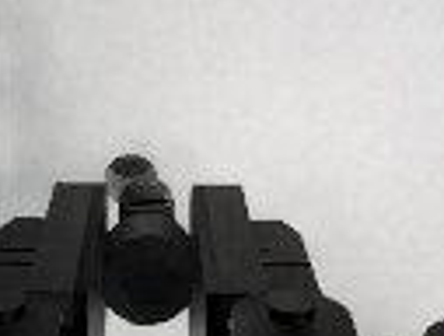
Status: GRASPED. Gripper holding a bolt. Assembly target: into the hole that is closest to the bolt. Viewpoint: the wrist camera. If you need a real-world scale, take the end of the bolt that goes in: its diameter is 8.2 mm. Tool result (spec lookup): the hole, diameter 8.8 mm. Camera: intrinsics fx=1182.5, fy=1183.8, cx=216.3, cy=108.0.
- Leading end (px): [146, 202]
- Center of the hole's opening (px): [130, 180]
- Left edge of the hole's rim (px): [102, 181]
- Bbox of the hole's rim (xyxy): [103, 155, 157, 206]
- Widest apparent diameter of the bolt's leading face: 55 px
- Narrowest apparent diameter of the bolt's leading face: 51 px
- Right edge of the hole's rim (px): [157, 180]
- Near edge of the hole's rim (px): [129, 155]
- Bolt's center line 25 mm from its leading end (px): [148, 270]
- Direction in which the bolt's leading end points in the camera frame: [-0.06, -0.28, 0.96]
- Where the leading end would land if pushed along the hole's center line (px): [145, 162]

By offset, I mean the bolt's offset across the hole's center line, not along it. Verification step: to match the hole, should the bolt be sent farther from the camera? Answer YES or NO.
YES

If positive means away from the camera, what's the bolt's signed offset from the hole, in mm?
-3 mm
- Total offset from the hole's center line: 4 mm
